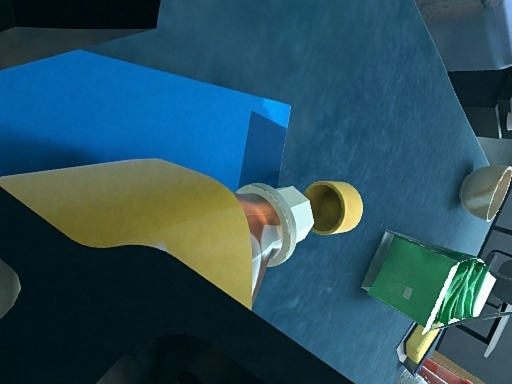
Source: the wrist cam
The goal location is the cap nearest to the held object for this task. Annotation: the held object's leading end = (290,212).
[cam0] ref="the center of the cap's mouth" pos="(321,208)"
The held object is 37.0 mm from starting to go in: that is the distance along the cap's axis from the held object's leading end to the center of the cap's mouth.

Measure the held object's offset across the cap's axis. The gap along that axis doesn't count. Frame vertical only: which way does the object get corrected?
Toward the top
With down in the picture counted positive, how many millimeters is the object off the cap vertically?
1 mm
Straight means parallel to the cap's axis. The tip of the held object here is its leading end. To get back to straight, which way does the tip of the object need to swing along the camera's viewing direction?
Toward the camera
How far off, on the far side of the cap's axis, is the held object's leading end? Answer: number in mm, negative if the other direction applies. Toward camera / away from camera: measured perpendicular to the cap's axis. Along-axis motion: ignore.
-12
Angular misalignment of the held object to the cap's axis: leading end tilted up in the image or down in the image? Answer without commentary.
up
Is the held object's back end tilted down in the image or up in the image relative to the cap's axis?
down
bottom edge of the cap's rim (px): (323,231)
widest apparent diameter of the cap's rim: 47 px
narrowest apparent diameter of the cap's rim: 38 px
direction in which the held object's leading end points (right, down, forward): [0.71, -0.22, 0.67]
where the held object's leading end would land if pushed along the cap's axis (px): (339,209)
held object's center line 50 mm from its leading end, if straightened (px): (181,220)
